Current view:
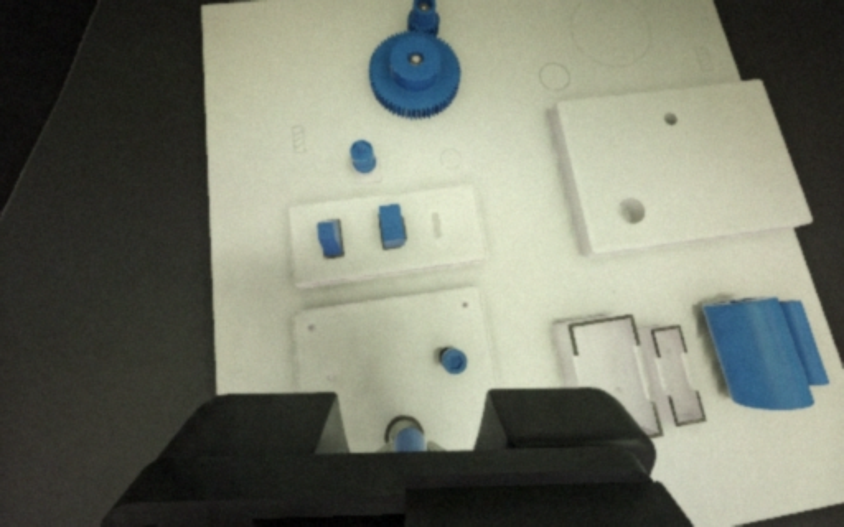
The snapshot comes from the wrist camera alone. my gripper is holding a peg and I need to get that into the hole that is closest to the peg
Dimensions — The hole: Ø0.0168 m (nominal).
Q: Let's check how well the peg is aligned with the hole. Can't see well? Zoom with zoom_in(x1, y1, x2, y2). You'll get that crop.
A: zoom_in(320, 350, 490, 520)
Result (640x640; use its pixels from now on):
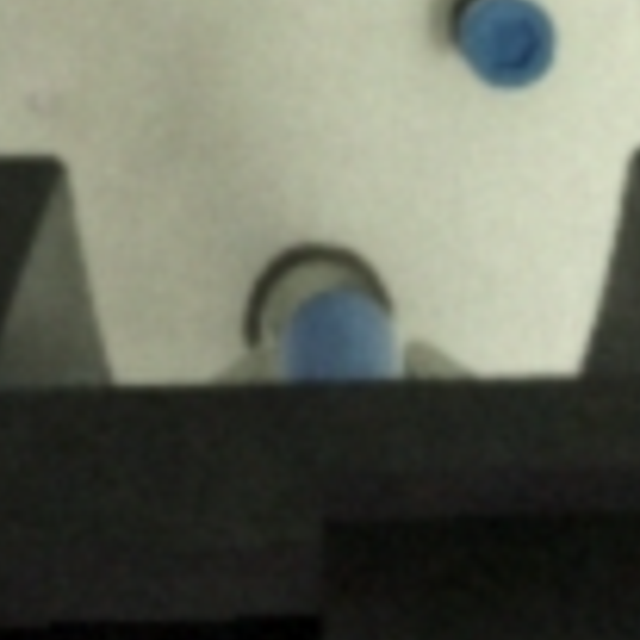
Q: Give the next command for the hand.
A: Shift the peg 2.6 mm left. Then slide it straight in.
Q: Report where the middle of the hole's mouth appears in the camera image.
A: [320, 324]
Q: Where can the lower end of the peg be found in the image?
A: [338, 349]
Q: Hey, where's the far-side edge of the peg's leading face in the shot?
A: [339, 413]
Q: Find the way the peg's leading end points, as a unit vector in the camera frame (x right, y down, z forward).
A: [-0.04, 0.18, 0.98]
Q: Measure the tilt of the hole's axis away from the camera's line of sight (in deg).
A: 18 degrees
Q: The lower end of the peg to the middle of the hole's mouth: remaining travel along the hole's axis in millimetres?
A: Can't tell exactly at this size: about 2 to 24 mm. A closer look would settle it.
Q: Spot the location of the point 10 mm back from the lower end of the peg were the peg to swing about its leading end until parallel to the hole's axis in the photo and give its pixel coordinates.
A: [339, 377]
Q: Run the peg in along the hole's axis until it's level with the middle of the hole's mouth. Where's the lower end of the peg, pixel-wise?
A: [338, 322]
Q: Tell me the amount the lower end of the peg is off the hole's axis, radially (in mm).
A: 2.6 mm
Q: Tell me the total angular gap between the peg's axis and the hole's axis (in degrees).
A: 1 degree
